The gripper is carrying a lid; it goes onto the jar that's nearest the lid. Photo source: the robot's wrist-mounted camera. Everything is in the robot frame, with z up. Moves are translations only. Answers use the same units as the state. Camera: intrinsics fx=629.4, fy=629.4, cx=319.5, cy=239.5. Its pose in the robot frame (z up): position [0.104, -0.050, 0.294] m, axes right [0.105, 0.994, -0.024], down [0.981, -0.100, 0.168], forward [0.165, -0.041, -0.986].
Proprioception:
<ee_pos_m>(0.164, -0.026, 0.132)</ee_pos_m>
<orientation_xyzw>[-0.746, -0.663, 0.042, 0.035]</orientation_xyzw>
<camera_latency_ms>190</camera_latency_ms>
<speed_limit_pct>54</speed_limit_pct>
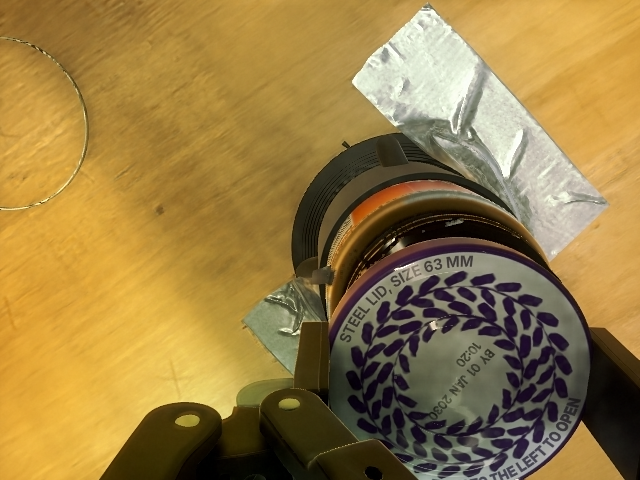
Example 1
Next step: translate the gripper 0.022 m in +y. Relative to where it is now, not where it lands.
(0.000, 0.022, 0.000)
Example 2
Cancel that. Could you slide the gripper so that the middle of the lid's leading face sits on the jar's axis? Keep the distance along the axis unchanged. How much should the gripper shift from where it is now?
(-0.005, 0.004, 0.000)
